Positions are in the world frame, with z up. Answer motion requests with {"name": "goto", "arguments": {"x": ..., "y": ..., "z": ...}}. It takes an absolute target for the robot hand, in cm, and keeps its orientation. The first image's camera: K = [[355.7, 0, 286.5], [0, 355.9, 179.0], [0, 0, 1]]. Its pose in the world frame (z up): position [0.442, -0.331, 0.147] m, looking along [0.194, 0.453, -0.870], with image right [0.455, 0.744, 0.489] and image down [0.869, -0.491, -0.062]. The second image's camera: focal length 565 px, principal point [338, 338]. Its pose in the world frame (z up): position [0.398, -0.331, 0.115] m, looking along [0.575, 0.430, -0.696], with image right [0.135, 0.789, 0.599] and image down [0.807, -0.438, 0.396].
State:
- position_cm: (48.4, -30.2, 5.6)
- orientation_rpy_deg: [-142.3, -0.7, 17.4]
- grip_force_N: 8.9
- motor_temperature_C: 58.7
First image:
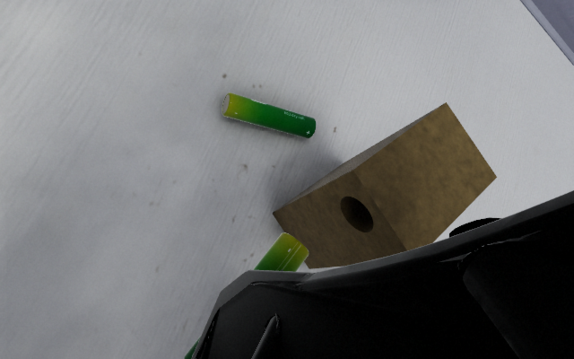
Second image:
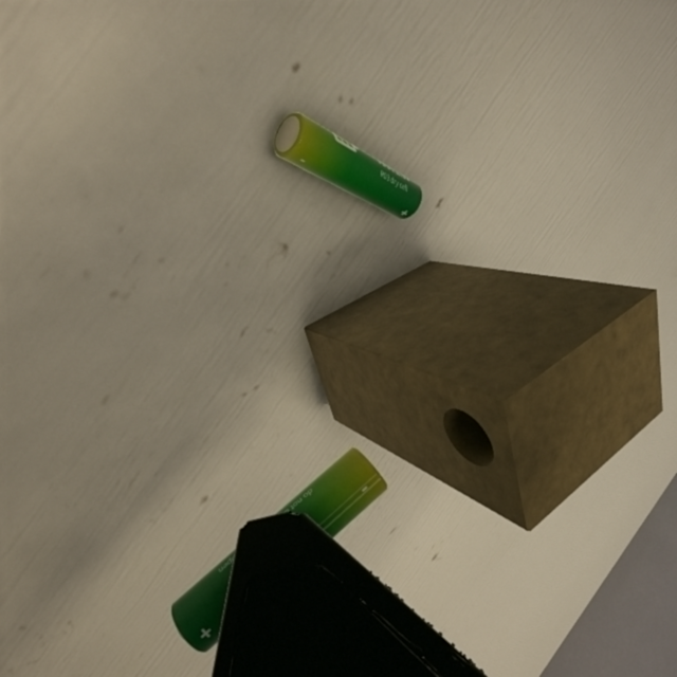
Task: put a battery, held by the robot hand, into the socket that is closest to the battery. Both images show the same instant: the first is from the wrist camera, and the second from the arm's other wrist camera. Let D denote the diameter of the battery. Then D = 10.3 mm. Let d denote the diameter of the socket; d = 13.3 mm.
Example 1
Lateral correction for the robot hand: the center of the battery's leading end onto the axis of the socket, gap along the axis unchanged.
{"name": "goto", "arguments": {"x": 48.7, "y": -30.2, "z": 6.2}}
